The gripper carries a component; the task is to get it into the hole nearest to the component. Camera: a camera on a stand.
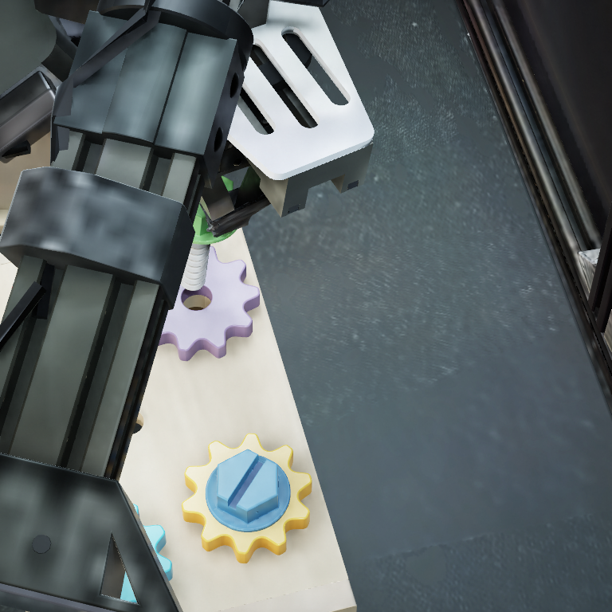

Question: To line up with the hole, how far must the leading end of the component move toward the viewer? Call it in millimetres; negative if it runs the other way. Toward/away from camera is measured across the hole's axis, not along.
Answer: 3.7
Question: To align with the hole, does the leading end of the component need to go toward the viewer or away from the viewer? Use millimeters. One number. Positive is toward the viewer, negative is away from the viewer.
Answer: 3.7
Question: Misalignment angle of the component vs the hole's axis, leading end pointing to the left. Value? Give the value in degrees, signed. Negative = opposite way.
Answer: 7
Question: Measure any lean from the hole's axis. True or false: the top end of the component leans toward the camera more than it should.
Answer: False
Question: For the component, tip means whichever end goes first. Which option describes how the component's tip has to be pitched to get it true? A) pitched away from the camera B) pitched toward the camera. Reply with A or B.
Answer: A
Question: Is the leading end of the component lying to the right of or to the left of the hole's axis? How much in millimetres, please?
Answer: 1.8 mm left
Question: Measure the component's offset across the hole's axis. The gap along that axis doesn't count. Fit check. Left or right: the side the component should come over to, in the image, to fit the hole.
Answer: Right
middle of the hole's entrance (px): (196, 297)
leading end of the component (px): (191, 281)
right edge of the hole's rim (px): (212, 295)
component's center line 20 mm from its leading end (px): (194, 251)
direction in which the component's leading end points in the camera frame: [-0.12, 0.60, 0.79]
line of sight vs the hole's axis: 32°
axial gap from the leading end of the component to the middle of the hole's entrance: 7.2 mm
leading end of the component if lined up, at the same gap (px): (195, 288)
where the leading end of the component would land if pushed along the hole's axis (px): (191, 290)
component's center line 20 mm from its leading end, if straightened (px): (188, 254)
